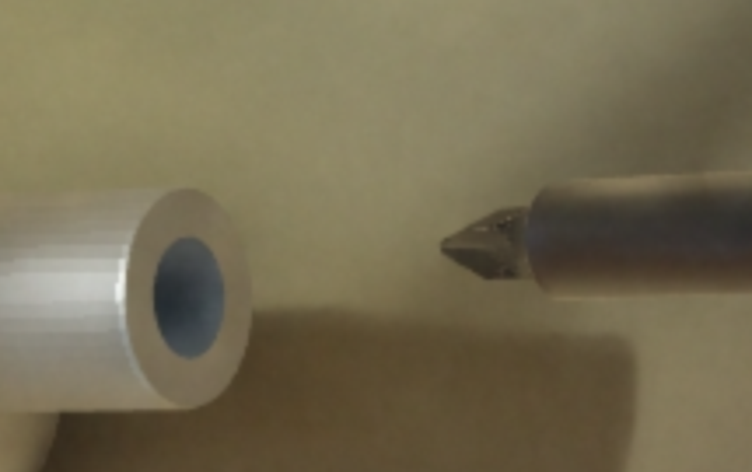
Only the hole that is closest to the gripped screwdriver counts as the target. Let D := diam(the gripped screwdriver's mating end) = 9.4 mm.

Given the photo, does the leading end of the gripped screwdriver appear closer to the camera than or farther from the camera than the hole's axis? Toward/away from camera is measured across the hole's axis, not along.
closer
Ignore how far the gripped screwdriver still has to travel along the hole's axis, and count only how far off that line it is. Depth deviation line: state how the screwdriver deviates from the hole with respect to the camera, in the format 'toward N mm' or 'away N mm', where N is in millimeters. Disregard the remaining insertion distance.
toward 6.7 mm
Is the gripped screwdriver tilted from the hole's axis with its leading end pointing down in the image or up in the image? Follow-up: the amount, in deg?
down, 1°
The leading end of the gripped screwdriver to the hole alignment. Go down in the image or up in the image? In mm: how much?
down, 3.6 mm
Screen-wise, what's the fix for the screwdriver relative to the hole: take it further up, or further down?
Take it further down on the screen.
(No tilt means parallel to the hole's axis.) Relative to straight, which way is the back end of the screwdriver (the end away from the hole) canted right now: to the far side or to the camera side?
Camera side
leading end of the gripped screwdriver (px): (442, 246)
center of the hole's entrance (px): (189, 297)
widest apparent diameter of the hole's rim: 122 px
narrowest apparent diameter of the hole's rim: 71 px
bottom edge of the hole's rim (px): (190, 358)
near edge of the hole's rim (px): (153, 298)
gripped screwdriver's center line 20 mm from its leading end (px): (649, 236)
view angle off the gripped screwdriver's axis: 53°
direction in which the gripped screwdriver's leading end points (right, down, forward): [-0.80, 0.07, 0.60]
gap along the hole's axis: 29.8 mm
